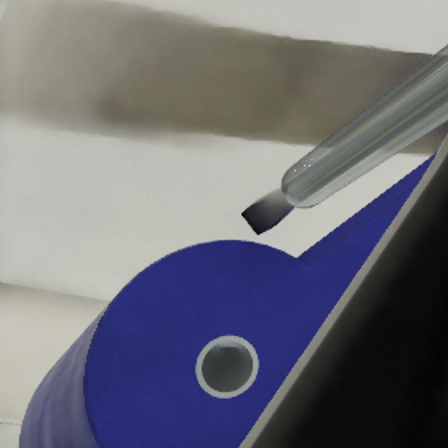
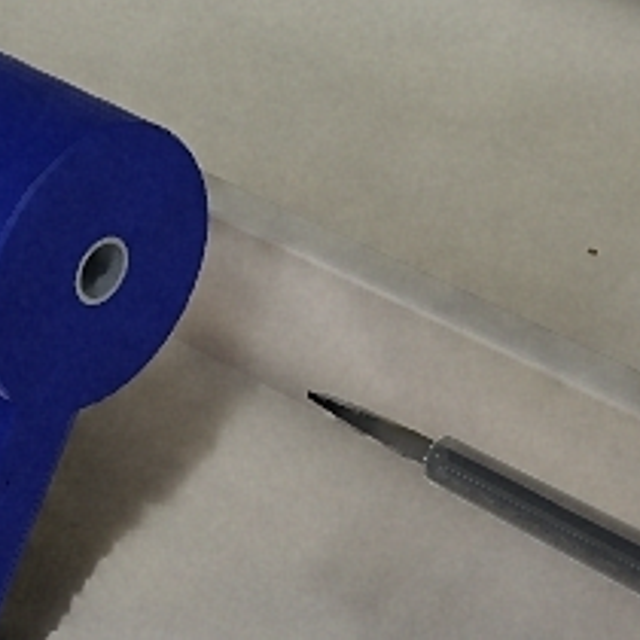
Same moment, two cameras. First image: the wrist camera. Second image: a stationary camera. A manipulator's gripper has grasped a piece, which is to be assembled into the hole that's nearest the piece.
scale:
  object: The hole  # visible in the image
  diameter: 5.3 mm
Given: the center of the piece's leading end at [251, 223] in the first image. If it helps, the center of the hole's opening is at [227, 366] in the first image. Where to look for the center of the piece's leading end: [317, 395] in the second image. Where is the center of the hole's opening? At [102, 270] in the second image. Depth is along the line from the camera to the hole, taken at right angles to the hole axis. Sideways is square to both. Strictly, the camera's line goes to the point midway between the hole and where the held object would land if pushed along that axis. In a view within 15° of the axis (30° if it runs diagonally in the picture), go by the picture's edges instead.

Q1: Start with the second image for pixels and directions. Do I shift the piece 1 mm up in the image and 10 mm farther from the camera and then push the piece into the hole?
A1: No. That move goes the wrong way. Tilt the piece's tail end 4.3° farther from the camera, pivoting on its leading end. Shift the piece 1 mm up in the image and 10 mm closer to the camera. Then push it straight in.

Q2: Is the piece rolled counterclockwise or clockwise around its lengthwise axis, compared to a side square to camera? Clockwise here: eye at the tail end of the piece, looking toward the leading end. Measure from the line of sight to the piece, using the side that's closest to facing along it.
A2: Counterclockwise
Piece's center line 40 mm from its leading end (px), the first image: [416, 105]
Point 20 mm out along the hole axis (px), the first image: [288, 317]
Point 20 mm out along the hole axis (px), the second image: [264, 356]
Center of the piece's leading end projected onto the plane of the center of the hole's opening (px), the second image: [157, 310]
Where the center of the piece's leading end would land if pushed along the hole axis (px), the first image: [194, 279]

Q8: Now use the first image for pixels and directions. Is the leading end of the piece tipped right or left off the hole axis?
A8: Left

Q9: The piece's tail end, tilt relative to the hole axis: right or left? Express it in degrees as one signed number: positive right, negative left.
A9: 2.3

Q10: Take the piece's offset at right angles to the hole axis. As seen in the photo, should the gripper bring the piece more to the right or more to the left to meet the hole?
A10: It should bring it more to the right.
